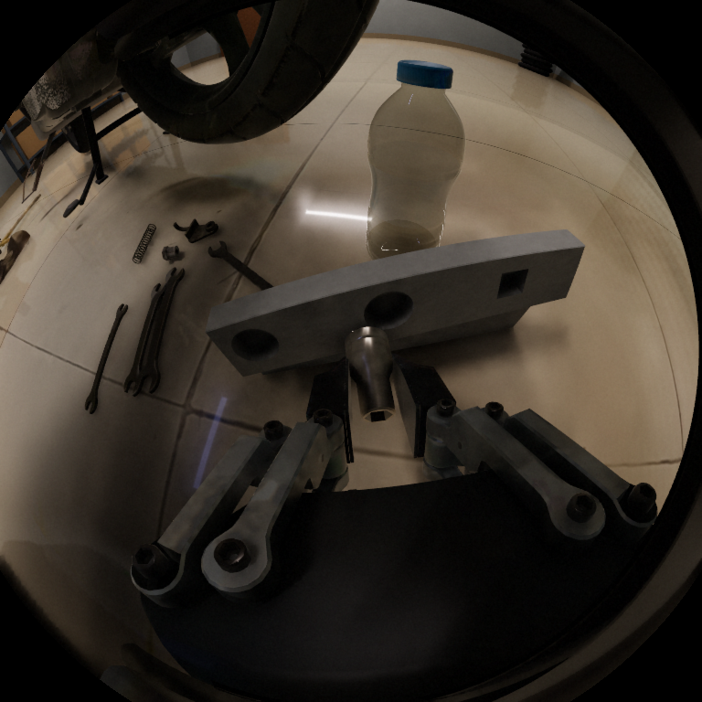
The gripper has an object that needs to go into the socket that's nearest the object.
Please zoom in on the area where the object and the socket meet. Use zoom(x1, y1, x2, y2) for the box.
zoom(270, 300, 470, 500)
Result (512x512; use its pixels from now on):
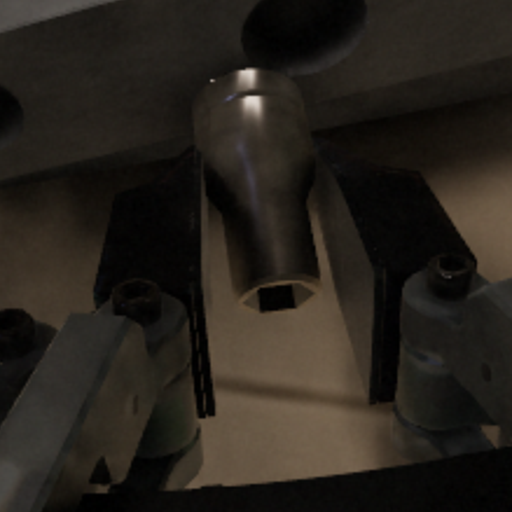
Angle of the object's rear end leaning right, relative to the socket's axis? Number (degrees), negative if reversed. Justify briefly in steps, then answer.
Leading end at (245, 98)
30 mm back along its center line: (268, 234)
If it were straight, that would be at (278, 230)
The difference has a component of 10.5 px left
At about 5.91 px/mm, that's 10.5 / 5.91 = 1.8 mm
Its rear end leans asin(1.8 / 30) = 3° that way, so its leading end points right
=> -3
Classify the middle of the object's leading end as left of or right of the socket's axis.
left
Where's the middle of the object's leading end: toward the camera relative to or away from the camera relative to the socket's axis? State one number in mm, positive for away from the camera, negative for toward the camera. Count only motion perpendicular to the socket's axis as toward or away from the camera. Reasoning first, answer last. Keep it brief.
Leading end at (245, 98), socket at (305, 30)
Gap along the axis ≈ 1.2 mm
Pushed straight in, it lands at (244, 93)
Its miss has a component of 43.5 px away from the camera
Scale that way ≈ 3.61 px/mm
Offset = 43.5 / 3.61 = 12.0 mm
=> 12.0
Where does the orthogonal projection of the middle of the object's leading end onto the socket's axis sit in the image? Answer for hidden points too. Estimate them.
(307, 34)
